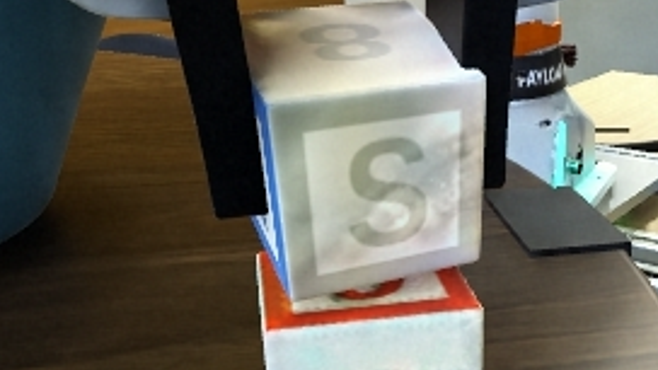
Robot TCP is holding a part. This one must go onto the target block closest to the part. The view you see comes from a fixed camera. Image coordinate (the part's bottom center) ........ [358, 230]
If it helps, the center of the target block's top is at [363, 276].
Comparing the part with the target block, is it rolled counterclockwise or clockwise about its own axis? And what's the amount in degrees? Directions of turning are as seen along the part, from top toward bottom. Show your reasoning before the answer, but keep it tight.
Across its bottom, its midline runs from [263, 249] to [445, 213]
Matched to the target block, that would run from [261, 239] to [450, 222]
So it's rolled about 10° counterclockwise
Answer: counterclockwise, 10°

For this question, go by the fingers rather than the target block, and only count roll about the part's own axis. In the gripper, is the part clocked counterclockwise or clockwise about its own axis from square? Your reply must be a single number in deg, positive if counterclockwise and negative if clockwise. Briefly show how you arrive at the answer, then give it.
Across its bottom, its midline runs from [263, 249] to [445, 213]
Square in the fingers, that would run from [261, 241] to [449, 220]
So it's rolled about 8° counterclockwise
Answer: +8

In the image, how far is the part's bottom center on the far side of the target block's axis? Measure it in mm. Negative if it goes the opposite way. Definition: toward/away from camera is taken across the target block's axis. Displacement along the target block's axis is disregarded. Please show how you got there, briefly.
Bottom at [358, 230], target block at [363, 276]
Gap along the axis ≈ 4.4 mm
Pushed straight on, it lands at [360, 257]
Its miss has a component of 18.8 px away from the camera
Scale that way ≈ 2.49 px/mm
Offset = 18.8 / 2.49 = 7.6 mm
Answer: +7.6

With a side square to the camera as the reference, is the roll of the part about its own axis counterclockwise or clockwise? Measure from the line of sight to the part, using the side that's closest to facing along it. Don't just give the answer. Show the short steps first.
Across its bottom, its midline runs from [263, 249] to [445, 213]
Square to the camera, that would run from [261, 233] to [452, 227]
So it's rolled about 16° counterclockwise
Answer: counterclockwise

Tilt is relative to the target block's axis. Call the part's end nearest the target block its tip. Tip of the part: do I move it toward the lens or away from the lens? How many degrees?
Toward the lens, 14°

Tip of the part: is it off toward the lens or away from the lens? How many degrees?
Away from the lens, 14°
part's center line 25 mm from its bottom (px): [350, 77]
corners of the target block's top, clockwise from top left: [254, 249], [441, 234], [486, 306], [261, 331]
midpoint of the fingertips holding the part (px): [353, 173]
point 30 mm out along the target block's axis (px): [349, 69]
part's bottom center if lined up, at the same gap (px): [361, 248]
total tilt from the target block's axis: 14°
